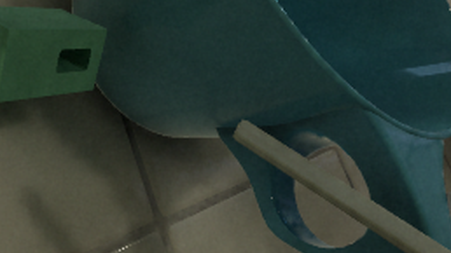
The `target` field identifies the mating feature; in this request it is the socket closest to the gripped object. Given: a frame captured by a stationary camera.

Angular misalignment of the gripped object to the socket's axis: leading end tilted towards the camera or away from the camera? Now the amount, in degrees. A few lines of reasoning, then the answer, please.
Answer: If it were straight, the gripped object would be seen about 70° from end-on
It's seen about 96° from end-on
Its back end leans 96 - 70 = 26° away from the camera, so its leading end points towards the camera
Answer: Towards, 26 deg
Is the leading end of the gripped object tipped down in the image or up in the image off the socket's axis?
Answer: Up
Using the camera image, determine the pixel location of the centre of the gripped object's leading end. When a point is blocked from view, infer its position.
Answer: x=237, y=127
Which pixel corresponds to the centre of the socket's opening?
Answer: x=74, y=60
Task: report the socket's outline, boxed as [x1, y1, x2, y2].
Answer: [55, 48, 92, 73]
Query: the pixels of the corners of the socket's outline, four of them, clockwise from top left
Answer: x=60, y=49, x=92, y=48, x=87, y=70, x=55, y=73
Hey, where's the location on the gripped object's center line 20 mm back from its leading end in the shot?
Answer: x=378, y=220
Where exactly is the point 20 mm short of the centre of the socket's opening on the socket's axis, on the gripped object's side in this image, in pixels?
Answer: x=149, y=101
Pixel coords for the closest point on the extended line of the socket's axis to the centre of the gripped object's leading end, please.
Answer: x=226, y=144
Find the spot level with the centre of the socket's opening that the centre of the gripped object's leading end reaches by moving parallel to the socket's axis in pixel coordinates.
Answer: x=82, y=48
